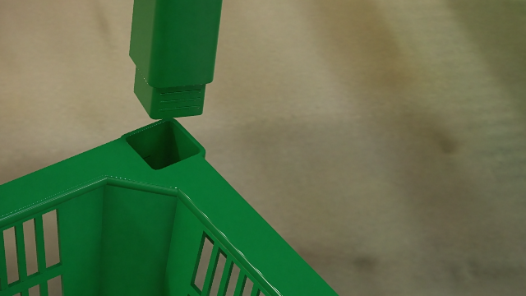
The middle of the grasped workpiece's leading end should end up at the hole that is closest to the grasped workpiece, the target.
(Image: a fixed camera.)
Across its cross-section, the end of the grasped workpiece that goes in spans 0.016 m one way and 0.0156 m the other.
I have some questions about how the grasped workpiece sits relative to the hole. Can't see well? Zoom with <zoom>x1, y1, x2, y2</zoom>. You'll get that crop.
<zoom>70, 0, 320, 250</zoom>
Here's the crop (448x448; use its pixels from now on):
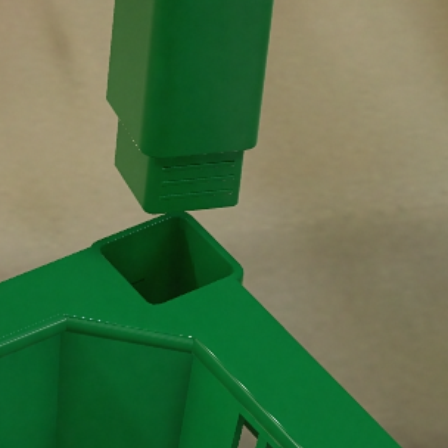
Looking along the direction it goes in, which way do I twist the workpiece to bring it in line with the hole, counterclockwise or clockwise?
Twist it 15.2° counterclockwise.
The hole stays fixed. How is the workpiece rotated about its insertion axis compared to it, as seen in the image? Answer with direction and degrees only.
clockwise 15.2 degrees
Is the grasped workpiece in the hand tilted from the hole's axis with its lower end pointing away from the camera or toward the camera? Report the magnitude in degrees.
10.1 degrees toward
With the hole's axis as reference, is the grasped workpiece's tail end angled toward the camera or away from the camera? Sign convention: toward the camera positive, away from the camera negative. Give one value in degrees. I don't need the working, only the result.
-10.1
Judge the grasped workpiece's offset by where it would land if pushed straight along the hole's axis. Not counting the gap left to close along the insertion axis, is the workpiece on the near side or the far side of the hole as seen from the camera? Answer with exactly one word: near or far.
far
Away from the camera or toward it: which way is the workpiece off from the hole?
away
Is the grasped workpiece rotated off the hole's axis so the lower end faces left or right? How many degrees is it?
1.6 degrees left
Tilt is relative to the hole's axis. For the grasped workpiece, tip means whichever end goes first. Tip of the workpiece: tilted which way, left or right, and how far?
1.6° to the left
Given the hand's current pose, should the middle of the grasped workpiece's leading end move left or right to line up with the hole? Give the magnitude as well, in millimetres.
0.8 mm left
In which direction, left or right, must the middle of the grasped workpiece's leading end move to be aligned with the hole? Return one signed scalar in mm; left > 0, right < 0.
0.8
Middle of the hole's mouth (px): (166, 259)
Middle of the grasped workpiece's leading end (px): (177, 186)
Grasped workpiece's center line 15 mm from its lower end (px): (186, 101)
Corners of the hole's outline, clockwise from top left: (95, 247), (180, 213), (238, 271), (152, 306)
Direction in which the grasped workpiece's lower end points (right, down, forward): [-0.12, 0.85, 0.52]
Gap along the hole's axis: 11.7 mm
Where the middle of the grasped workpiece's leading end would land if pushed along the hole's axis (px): (173, 242)
